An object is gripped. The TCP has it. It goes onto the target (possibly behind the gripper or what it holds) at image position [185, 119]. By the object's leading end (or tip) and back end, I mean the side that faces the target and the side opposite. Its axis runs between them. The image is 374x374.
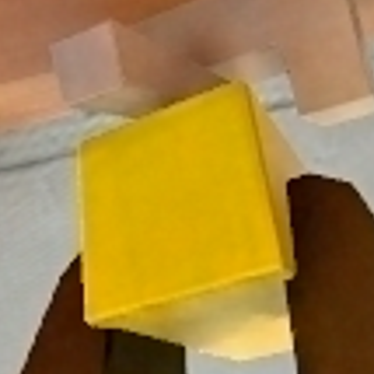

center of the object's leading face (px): (227, 179)
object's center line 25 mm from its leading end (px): (250, 304)
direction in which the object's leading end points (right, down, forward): [-0.15, -0.88, 0.45]
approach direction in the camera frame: [-0.24, -0.97, 0.07]
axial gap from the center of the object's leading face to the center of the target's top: 13.5 mm
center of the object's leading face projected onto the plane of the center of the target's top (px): (211, 113)
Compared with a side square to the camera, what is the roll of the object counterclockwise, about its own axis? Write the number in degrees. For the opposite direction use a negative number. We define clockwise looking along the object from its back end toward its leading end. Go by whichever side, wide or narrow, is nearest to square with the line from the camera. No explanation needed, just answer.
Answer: +18
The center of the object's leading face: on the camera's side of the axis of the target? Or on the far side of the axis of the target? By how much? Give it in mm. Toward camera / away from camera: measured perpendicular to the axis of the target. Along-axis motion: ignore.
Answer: Hard to tell from this view: probably between 6.0 mm to the camera's side and 10.0 mm to the far side. A closer look or another angle would help.
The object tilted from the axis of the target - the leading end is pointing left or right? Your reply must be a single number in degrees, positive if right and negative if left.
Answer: +4
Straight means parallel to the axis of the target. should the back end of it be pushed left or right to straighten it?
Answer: right
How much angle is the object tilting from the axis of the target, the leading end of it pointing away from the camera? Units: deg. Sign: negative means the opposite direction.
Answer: +23
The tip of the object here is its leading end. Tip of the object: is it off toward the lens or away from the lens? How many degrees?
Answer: Away from the lens, 23°
